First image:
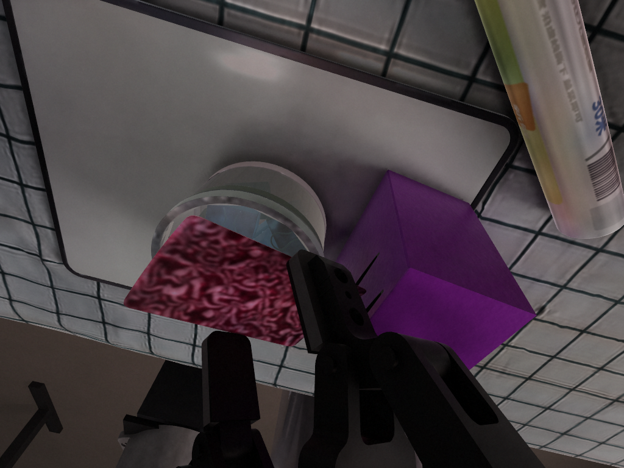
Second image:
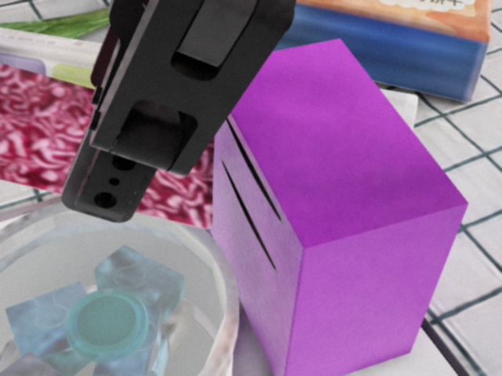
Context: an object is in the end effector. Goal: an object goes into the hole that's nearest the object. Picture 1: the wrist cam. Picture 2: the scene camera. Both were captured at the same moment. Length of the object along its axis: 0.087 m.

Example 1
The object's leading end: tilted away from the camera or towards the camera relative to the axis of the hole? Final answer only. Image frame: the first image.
away
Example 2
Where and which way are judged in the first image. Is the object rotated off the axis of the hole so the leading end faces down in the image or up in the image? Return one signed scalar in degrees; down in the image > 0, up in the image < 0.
0
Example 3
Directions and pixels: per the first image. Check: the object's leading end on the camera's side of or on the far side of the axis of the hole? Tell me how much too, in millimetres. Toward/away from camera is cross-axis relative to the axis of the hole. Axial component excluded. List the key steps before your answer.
The first image: leading end at [327, 320], hole at [353, 328]
The second image: leading end at [213, 174], hole at [249, 164]
Let g be the gap along the axis, d the offset away from the first image's camera, and s the offset downward in the first image
s ≈ 0.1 mm
In the first image it looks 13.1 mm out along the axis: 0.94 g + 0.33 d = 13.1
In the second image it looks 0.4 mm across the axis (down is positive): 1.0 d - 0.01 s = 0.4
Solving: g = 13.8 mm, d = 0.4 mm
So: far side, 0.4 mm
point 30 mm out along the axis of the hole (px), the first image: [297, 309]
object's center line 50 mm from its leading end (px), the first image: [241, 290]
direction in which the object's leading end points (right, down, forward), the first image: [0.74, 0.39, 0.55]
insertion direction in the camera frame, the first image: [0.93, 0.35, 0.13]
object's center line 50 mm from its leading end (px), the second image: [72, 138]
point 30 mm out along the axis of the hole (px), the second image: [169, 183]
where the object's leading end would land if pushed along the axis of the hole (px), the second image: [249, 165]
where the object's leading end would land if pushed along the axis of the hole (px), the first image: [352, 328]
